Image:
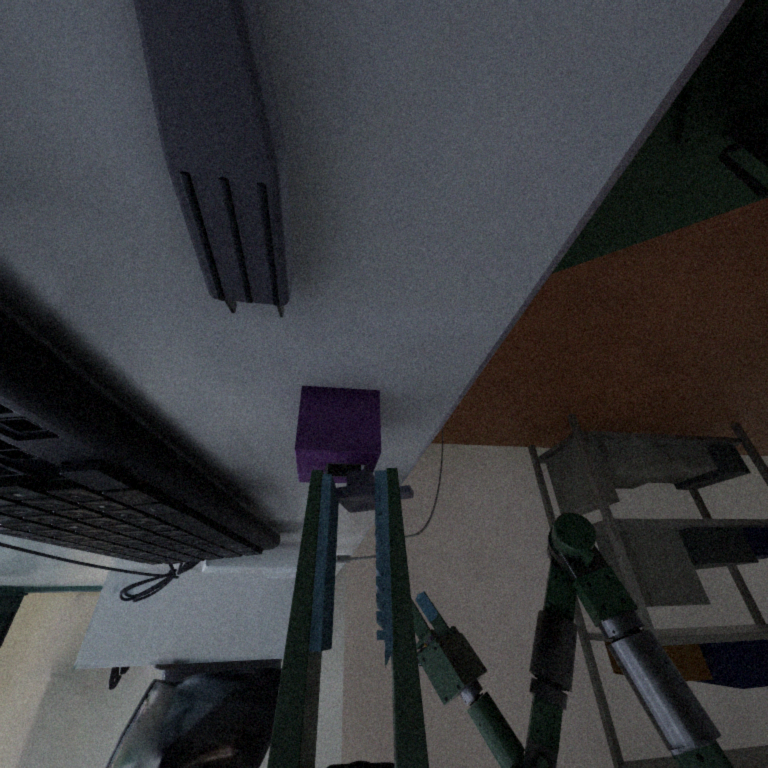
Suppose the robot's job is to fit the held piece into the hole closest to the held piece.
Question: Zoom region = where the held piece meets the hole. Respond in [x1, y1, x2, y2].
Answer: [300, 420, 410, 530]
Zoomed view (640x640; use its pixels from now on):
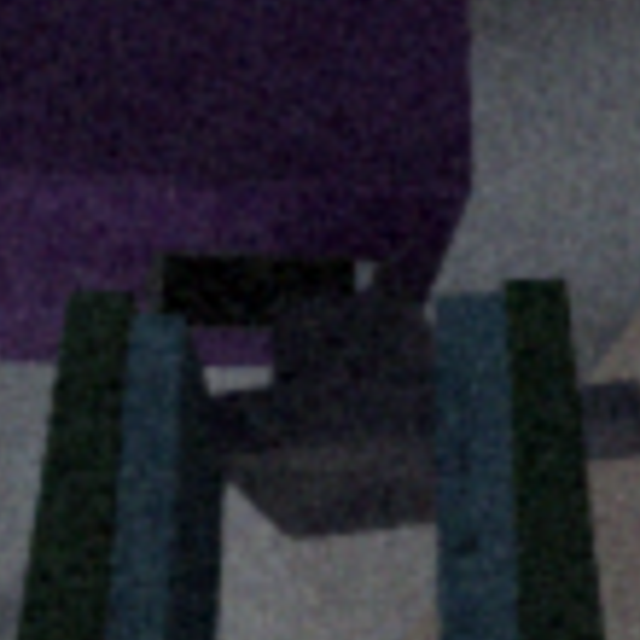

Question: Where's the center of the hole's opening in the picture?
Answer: (264, 294)

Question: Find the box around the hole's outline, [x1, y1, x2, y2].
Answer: [158, 255, 376, 329]

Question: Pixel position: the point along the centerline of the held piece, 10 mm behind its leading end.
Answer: (356, 468)

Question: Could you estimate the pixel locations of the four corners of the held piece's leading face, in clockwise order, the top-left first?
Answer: (273, 302), (402, 283), (440, 338), (316, 355)

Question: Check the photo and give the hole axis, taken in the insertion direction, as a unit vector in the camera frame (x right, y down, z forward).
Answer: [-0.03, -0.84, 0.54]

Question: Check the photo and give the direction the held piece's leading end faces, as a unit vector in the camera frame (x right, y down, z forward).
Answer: [-0.03, -0.78, 0.63]

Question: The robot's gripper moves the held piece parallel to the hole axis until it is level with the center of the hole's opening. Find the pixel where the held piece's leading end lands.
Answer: (358, 294)

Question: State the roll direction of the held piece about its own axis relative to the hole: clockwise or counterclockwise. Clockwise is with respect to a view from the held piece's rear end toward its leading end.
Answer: counterclockwise

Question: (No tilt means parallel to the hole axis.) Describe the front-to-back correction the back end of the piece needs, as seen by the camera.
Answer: Leaning away from the camera

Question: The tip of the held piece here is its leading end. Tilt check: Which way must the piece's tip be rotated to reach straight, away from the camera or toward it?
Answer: The tip must be rotated 6.2° toward the camera.

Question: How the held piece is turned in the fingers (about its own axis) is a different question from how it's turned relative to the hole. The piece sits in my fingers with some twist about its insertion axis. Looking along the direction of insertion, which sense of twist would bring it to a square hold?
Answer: Clockwise

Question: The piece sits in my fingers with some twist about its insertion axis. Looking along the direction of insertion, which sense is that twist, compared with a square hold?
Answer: Counterclockwise
